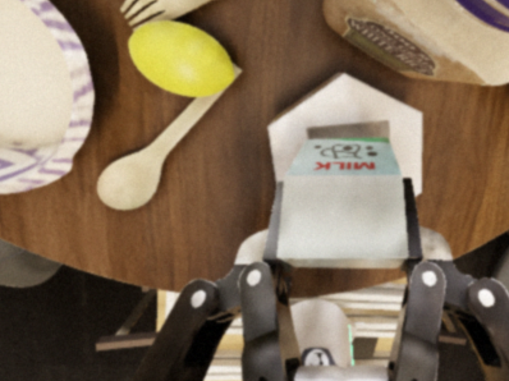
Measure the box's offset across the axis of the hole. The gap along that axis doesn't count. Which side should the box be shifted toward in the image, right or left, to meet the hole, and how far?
Right, 4 mm
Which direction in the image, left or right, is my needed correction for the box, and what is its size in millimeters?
Right, 4 mm
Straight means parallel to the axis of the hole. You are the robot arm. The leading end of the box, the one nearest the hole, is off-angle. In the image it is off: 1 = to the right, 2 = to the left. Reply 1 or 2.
1
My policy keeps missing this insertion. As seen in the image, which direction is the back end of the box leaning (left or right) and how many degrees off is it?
Left, 10 degrees
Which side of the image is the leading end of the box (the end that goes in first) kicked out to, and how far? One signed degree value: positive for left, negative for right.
-10°
